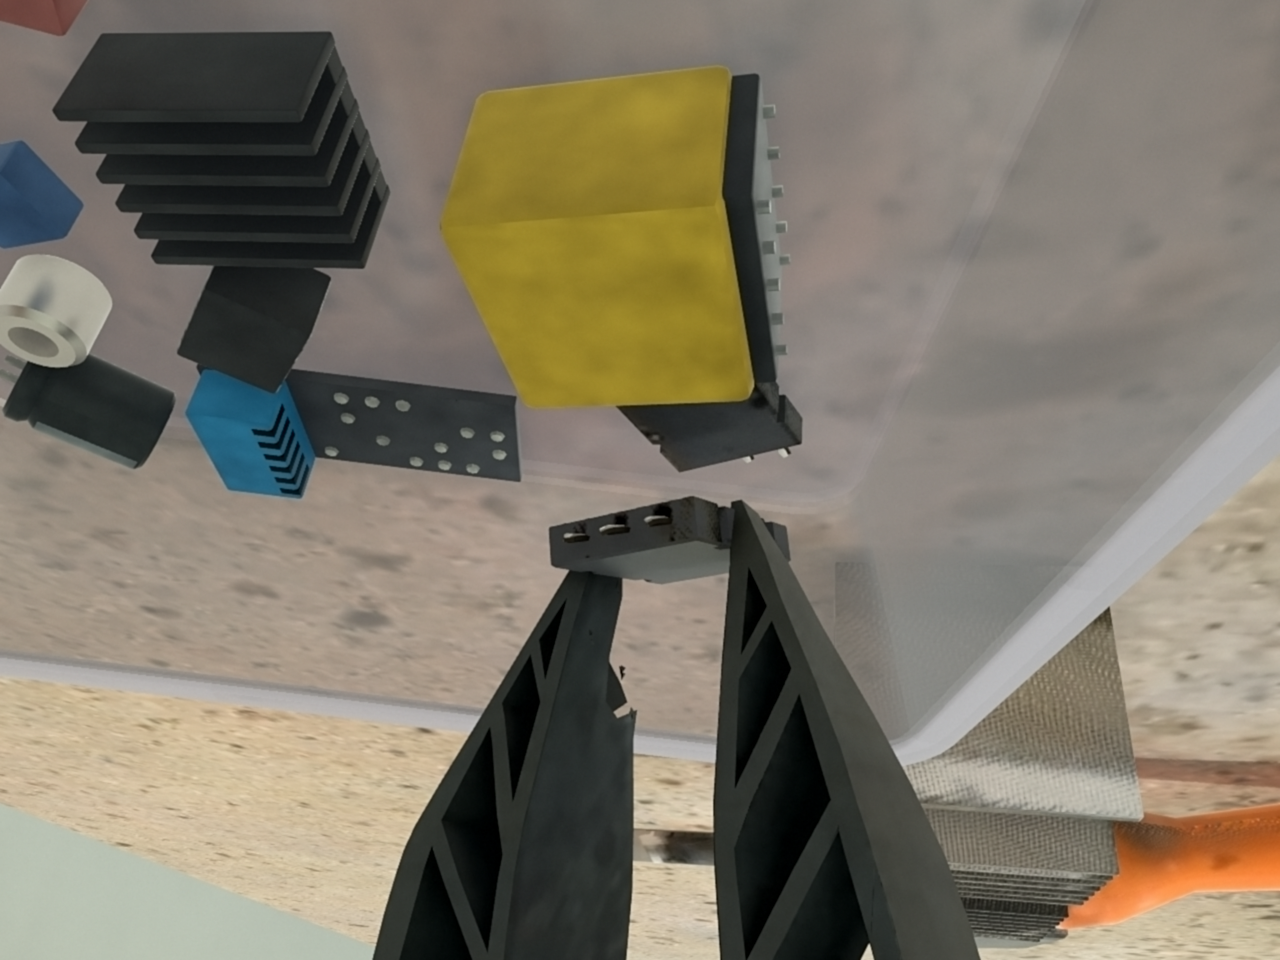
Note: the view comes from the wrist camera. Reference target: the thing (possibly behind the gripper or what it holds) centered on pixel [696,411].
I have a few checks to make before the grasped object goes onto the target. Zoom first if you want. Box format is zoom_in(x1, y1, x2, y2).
zoom_in(470, 230, 880, 640)
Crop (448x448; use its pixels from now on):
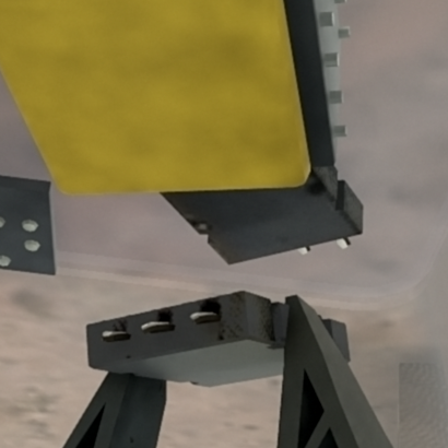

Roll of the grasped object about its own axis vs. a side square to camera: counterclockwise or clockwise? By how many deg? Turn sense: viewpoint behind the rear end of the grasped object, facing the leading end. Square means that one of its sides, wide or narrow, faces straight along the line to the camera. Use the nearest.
counterclockwise, 28 degrees

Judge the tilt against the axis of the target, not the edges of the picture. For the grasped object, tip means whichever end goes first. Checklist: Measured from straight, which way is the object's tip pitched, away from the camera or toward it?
The tip is pitched 18° toward the camera.

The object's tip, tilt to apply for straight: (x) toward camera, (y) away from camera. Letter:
y

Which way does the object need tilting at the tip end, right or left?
Right

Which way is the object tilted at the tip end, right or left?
Left

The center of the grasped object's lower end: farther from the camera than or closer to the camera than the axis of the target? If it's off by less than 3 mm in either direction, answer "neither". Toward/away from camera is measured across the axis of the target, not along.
neither

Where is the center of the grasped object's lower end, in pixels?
[221, 322]

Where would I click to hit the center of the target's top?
[247, 197]

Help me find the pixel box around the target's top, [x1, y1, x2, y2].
[122, 112, 364, 267]

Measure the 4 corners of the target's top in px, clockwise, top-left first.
[122, 157], [270, 112], [364, 235], [228, 267]

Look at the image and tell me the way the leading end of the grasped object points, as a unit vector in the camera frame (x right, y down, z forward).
[-0.08, -0.97, 0.24]

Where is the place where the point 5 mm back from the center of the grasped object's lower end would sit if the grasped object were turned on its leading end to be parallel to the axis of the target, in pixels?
[218, 361]
